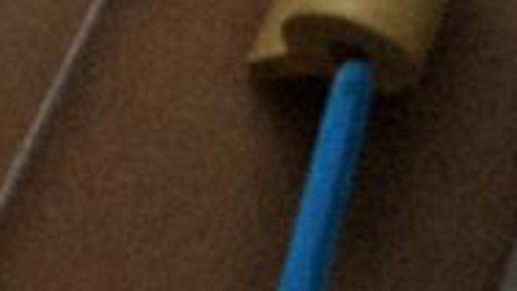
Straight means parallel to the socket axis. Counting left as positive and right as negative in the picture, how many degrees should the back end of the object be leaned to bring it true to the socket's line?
7°
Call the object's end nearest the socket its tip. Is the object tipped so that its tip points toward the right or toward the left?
Its tip points toward the left.
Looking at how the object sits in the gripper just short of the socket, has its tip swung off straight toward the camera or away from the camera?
Its tip has swung 6° away from the camera.
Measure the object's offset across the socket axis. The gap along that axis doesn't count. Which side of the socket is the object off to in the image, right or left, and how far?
Right, 1.9 mm
